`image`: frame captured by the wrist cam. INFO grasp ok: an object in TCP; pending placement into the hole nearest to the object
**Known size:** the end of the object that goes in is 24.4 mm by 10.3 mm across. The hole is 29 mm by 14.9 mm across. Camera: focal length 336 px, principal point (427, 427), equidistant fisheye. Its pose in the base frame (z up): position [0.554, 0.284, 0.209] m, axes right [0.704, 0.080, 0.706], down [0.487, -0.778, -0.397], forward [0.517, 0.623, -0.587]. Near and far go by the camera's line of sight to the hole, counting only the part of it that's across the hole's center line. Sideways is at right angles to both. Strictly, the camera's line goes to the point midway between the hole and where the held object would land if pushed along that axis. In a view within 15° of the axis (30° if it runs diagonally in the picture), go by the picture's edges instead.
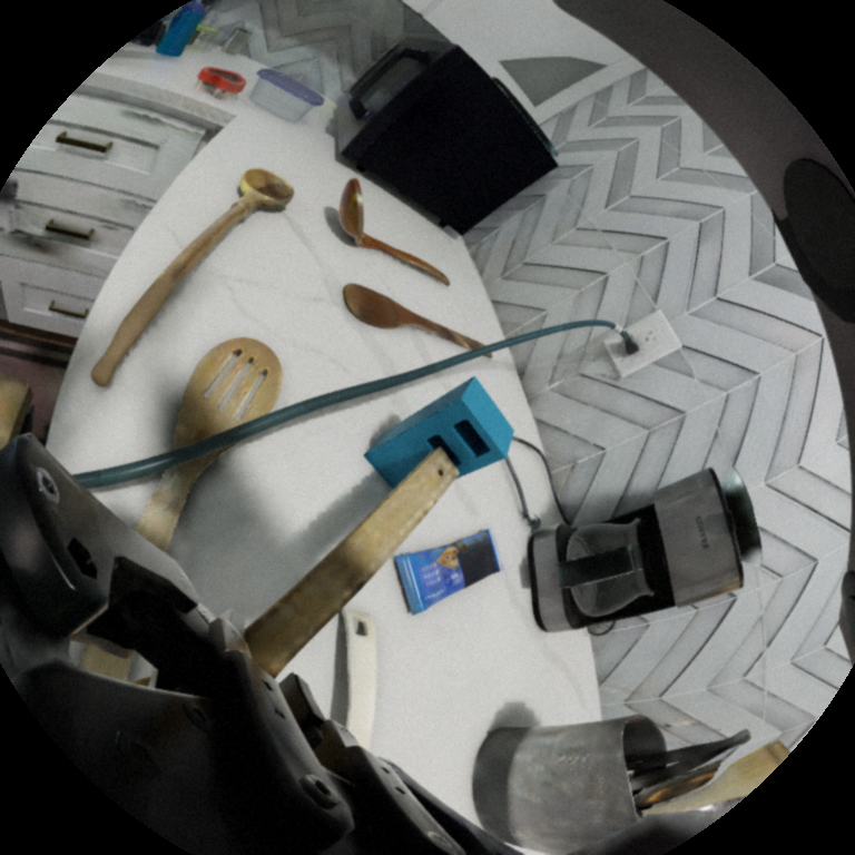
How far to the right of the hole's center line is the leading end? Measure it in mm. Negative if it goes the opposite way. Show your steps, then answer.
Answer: Leading end at (446, 461), hole at (442, 452)
Gap along the axis ≈ 6.3 mm
Pushed straight in, it lands at (449, 456)
Its miss has a component of 7.3 px to the right
Scale that way ≈ 1.38 px/mm
Offset = 7.3 / 1.38 = 5.3 mm
So: +5.3
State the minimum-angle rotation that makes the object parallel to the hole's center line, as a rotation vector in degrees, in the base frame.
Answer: [0, 0, 11]
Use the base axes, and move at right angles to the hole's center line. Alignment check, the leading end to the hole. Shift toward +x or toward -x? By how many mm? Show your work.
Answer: Move to the right ≈ -5.3 mm, along [0.80, -0.35, 0.48]
Move further from the camera ≈ -0.6 mm, along [0.44, -0.19, -0.88]
x: -5.3 × 0.8 + -0.6 × 0.44 = -4.5 mm
So: 4.5 mm -x
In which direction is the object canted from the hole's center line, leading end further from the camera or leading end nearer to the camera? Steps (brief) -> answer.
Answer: Leading end at (446, 461)
50 mm back along its center line: (411, 498)
If it were straight, that would be at (419, 510)
The difference has a component of 5.0 px nearer to the camera
At about 1.04 px/mm, that's 5.0 / 1.04 = 4.8 mm
Its rear end leans asin(4.8 / 50) = 6° that way, so its leading end points further from the camera
So: further
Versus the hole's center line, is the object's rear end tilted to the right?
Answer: no
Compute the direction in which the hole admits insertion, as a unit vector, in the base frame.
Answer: [0.40, 0.92, 0.00]
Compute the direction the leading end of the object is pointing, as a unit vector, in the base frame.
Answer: [0.57, 0.82, -0.01]
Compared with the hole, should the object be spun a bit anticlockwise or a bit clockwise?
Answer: clockwise
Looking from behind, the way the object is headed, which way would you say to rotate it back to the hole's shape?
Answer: Clockwise.
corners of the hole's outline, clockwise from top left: (423, 441), (438, 433), (462, 463), (447, 470)
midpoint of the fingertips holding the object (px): (250, 661)
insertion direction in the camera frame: [0.36, -0.52, 0.78]
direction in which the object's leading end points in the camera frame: [0.46, -0.36, 0.81]
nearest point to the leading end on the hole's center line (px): (440, 457)
